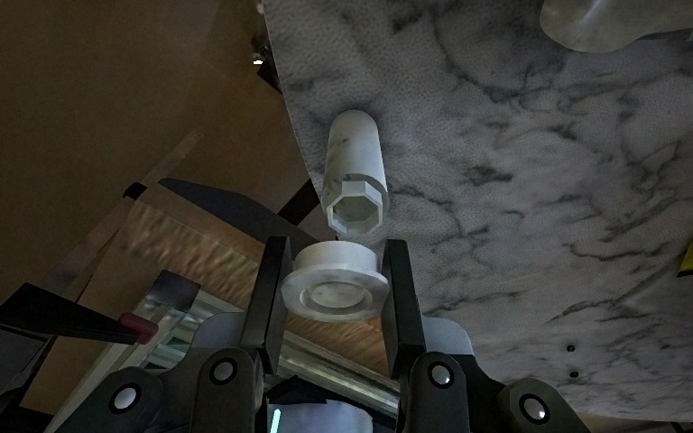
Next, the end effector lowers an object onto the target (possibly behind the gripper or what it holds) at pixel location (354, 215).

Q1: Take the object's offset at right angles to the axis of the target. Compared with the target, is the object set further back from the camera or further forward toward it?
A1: Further back

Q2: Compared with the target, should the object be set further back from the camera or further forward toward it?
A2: Further forward

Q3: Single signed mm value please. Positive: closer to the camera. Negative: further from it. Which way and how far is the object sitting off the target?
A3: -1.1

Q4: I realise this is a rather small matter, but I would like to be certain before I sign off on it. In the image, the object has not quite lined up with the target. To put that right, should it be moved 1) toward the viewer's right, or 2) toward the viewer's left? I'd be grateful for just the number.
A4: 1

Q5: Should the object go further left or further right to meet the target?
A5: right

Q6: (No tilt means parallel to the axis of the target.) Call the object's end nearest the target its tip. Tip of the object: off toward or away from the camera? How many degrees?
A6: Toward, 11°
